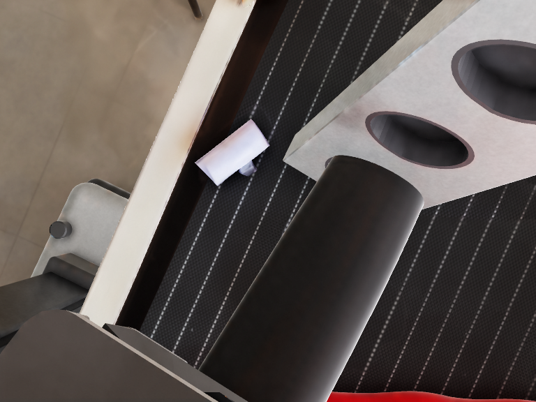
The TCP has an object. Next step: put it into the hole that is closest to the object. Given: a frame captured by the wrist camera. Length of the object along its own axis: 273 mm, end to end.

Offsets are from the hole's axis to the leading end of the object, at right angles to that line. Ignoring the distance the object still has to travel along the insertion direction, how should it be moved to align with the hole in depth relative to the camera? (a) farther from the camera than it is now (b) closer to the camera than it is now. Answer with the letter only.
b

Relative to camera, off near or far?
Far

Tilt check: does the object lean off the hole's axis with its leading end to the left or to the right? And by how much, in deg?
7.1° right
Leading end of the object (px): (377, 181)
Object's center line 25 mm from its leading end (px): (351, 226)
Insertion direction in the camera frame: [0.41, -0.84, 0.36]
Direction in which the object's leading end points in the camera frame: [0.52, -0.79, 0.33]

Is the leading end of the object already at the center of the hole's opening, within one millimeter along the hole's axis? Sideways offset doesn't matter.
No
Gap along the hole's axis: 25.5 mm
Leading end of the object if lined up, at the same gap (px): (400, 187)
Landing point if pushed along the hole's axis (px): (394, 136)
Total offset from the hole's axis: 10.4 mm
